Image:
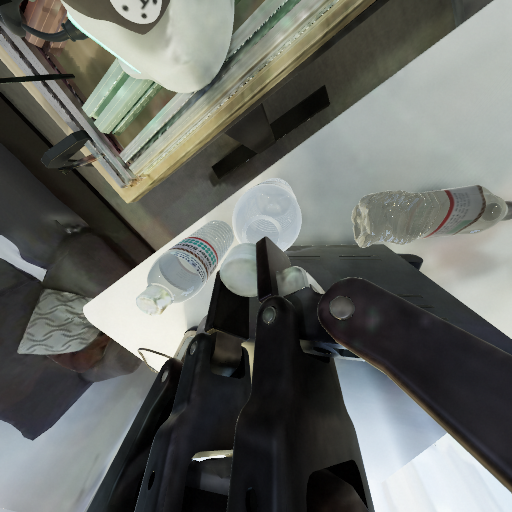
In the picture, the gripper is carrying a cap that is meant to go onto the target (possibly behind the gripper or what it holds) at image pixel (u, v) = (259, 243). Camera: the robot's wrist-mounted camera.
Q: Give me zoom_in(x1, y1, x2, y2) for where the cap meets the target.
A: zoom_in(200, 210, 300, 310)
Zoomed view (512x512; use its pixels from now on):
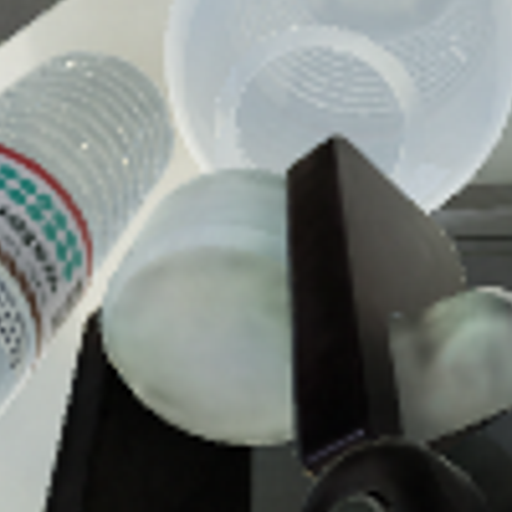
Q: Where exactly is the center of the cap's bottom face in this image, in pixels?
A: [253, 276]
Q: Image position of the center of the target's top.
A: [306, 170]
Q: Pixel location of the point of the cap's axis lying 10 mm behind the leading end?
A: [235, 327]
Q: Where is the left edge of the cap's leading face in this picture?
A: [139, 237]
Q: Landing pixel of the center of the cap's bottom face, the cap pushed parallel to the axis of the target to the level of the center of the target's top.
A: [277, 209]
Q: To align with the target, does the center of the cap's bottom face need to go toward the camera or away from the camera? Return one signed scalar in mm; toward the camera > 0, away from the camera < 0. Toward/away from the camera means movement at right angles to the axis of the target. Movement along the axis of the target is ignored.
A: 7
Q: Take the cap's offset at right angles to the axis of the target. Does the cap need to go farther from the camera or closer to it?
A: Closer to the camera, by 7 mm.
